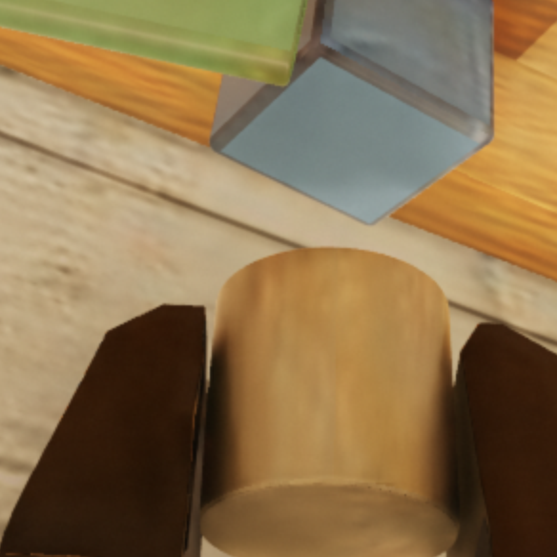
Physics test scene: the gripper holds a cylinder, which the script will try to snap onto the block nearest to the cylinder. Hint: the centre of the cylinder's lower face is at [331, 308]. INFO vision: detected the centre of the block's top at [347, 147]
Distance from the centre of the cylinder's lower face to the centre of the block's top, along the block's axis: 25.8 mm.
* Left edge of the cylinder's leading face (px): [216, 303]
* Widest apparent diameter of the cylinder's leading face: 232 px
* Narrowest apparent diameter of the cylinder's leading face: 118 px
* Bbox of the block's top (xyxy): [205, 43, 498, 232]
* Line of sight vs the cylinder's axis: 60°
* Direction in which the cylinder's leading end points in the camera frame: [0.04, -0.79, 0.61]
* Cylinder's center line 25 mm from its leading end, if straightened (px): [312, 499]
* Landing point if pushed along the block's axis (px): [347, 149]
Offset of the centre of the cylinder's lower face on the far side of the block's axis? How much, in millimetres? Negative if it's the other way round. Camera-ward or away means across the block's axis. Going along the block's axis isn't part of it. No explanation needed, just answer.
1
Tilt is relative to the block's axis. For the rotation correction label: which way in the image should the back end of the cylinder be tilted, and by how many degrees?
Left, 4°
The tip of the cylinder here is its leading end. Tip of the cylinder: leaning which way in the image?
Left
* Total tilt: 4°
